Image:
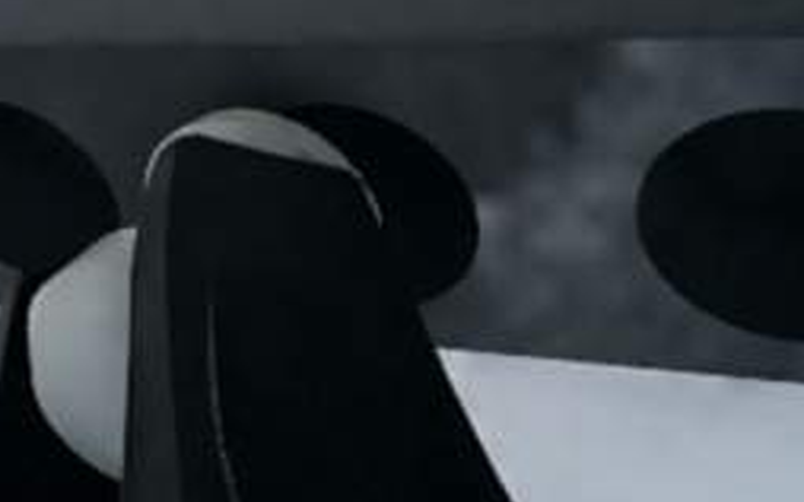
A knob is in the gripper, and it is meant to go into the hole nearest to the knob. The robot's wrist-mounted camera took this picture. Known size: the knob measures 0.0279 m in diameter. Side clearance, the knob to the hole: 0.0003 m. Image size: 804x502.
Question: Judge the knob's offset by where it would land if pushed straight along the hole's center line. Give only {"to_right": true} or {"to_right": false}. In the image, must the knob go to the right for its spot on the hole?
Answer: {"to_right": true}

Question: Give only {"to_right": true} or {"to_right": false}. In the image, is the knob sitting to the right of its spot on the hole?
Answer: {"to_right": false}

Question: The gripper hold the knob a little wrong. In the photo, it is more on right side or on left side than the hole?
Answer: Left side

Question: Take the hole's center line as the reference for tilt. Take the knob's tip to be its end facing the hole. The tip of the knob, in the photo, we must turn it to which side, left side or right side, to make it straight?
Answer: left

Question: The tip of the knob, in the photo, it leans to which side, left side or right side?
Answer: right

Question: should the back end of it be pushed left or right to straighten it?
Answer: right
